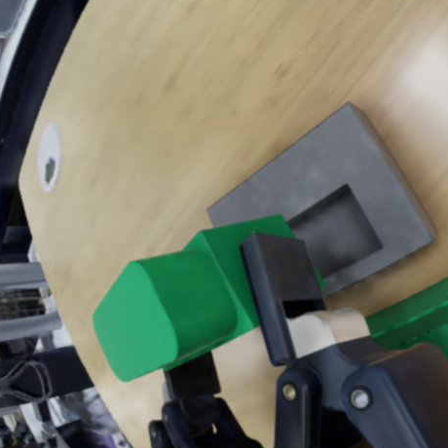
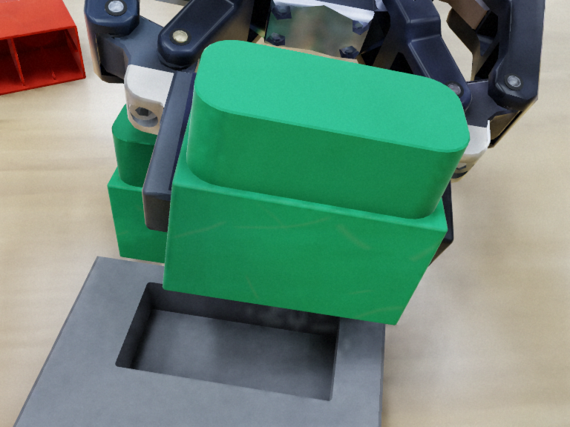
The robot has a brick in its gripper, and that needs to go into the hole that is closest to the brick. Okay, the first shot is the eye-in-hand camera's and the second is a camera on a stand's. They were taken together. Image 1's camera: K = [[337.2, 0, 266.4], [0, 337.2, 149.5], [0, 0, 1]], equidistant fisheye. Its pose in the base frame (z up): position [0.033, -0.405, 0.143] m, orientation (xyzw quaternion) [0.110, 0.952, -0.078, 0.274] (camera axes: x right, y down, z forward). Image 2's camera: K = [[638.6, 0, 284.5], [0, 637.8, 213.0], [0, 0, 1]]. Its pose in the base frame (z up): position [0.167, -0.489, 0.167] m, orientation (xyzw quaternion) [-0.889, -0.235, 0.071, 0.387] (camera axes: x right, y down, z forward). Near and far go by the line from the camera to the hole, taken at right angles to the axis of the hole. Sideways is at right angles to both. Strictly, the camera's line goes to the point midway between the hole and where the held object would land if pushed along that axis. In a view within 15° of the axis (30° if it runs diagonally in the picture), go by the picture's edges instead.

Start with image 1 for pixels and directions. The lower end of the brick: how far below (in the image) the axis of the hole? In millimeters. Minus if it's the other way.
6.0
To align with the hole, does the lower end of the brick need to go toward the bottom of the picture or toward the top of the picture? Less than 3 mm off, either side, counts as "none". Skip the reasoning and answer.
up
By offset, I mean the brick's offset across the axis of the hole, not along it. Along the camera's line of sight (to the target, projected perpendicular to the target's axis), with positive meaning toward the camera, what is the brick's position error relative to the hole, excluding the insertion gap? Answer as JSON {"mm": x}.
{"mm": -13.1}
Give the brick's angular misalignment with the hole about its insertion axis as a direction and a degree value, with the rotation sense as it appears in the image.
anticlockwise 6.1 deg
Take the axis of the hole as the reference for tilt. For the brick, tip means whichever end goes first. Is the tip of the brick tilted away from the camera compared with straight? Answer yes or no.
no
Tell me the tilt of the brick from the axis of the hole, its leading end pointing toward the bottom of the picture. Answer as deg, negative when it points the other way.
-0.7
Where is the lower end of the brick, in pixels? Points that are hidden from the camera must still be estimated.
(252, 285)
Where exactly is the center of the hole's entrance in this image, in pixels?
(307, 248)
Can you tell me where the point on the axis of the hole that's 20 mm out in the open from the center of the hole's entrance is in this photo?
(286, 256)
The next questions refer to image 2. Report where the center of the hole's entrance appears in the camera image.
(233, 337)
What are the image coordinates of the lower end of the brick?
(284, 263)
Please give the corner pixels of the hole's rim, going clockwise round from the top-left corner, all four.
(147, 281), (341, 311), (331, 401), (114, 366)
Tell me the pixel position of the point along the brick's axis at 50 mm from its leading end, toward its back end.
(326, 121)
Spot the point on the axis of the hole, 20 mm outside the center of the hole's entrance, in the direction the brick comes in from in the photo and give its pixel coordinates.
(233, 296)
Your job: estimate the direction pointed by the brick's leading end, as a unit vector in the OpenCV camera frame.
[-0.19, 0.69, 0.69]
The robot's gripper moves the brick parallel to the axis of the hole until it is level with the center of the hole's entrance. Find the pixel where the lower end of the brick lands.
(278, 331)
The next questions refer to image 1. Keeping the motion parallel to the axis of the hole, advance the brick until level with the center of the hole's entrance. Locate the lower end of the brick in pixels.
(290, 269)
